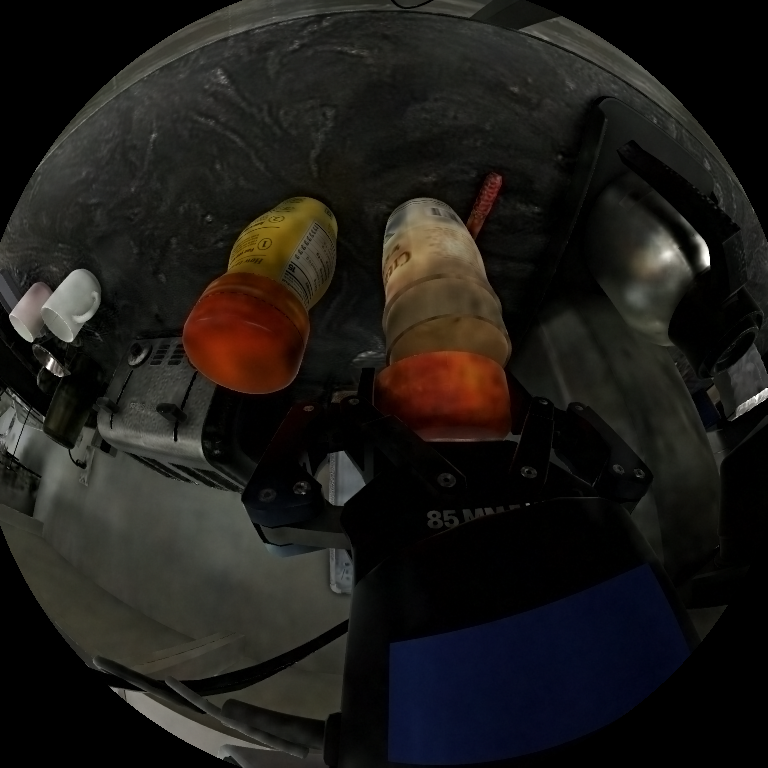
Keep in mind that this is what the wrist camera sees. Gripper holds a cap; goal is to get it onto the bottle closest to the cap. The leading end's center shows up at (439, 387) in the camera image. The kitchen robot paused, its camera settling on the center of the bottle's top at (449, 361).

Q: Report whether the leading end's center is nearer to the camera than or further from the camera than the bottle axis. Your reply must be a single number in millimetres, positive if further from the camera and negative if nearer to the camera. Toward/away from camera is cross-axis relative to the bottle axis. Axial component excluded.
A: 12.9
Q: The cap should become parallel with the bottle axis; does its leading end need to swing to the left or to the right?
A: Left
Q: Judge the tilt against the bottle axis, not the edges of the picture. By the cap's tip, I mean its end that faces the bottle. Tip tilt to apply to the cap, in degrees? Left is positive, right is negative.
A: +2°
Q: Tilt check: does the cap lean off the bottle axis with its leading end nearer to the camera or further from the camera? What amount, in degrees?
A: Nearer, 7 deg
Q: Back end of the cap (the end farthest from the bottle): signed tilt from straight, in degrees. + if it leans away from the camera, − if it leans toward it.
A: 7°
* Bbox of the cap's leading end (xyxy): [373, 350, 505, 411]
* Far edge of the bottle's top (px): (453, 394)
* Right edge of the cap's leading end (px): (505, 380)
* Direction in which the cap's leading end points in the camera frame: [0.02, -0.89, 0.45]
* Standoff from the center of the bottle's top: 7.5 mm
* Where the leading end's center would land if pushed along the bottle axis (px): (438, 376)
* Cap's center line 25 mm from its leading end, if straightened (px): (443, 427)
